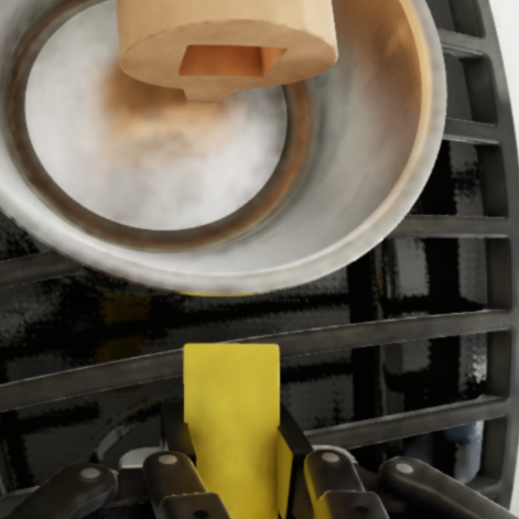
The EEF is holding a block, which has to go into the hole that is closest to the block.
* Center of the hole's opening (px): (229, 61)
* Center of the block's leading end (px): (228, 349)
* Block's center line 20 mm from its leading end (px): (228, 414)
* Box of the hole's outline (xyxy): [176, 44, 288, 77]
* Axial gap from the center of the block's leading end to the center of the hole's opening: 94 mm
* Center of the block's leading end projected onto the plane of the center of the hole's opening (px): (210, 50)
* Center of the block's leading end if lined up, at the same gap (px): (245, 342)
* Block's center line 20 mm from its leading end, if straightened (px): (230, 411)
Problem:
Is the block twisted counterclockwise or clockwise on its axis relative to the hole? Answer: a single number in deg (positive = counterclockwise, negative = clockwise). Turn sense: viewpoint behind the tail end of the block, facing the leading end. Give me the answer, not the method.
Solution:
7
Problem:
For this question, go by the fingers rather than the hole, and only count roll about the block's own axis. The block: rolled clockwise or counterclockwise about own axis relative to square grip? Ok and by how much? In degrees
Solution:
6 degrees counterclockwise
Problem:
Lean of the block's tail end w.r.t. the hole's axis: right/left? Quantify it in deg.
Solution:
1 degree left
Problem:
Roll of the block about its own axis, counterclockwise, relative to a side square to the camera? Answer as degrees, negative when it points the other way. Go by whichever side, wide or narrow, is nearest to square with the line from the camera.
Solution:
-4
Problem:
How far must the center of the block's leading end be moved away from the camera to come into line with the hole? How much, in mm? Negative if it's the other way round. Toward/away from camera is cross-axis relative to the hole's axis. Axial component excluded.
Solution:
11
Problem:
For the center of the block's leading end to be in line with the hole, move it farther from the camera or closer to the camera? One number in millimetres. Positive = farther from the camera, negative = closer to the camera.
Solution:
11
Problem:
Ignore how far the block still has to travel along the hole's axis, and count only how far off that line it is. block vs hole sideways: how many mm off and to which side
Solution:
5 mm, left
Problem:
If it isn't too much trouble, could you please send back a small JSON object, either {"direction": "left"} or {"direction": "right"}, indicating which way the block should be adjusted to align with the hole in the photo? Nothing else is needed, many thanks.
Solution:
{"direction": "right"}
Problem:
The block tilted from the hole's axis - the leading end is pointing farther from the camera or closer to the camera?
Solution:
Farther
